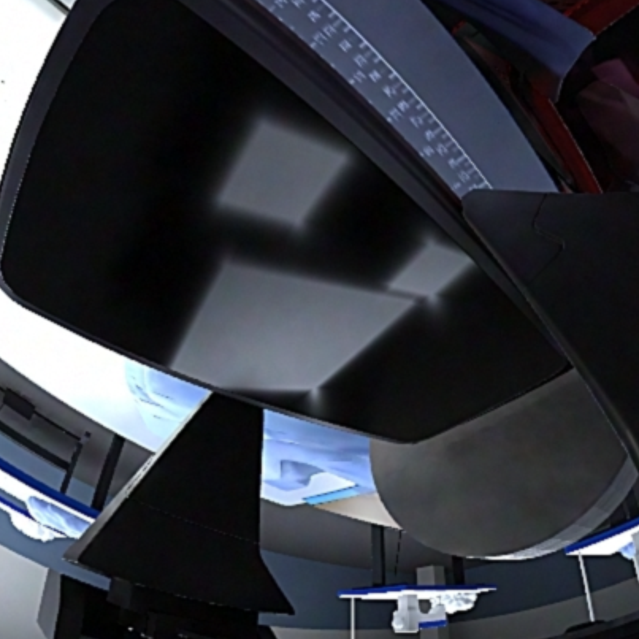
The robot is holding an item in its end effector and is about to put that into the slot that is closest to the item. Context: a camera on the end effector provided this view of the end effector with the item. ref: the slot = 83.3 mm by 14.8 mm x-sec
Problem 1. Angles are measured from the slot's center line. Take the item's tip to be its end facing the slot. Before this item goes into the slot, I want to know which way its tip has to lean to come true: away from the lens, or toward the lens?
Toward the lens
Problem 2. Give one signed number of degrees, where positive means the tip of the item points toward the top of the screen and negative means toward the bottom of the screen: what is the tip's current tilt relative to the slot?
5
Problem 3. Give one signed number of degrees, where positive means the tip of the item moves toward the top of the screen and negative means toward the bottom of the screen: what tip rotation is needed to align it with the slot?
-5
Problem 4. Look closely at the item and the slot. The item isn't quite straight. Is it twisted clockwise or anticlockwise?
anticlockwise
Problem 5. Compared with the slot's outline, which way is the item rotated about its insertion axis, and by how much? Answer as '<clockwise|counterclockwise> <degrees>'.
counterclockwise 2
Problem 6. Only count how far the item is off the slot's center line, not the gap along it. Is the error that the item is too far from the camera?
No
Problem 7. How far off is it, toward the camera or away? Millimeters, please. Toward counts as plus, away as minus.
+5.4 mm
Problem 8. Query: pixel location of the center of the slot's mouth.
(485, 397)
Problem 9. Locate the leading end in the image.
(487, 398)
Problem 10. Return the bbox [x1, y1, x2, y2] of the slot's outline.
[406, 335, 580, 446]
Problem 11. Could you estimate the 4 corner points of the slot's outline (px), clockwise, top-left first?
(406, 419), (568, 335), (580, 364), (408, 446)
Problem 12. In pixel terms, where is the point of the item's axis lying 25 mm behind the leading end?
(457, 384)
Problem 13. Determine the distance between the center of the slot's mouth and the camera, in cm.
16.8 cm
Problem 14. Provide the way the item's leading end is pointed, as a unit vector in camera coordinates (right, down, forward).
[0.67, 0.45, 0.60]
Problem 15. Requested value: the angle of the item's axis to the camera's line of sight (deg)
27
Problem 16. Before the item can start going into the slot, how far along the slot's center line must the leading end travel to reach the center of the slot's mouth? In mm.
6.0 mm
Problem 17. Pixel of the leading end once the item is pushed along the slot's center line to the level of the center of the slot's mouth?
(493, 403)
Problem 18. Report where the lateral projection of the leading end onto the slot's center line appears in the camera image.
(479, 391)
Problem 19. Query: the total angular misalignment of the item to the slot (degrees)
11
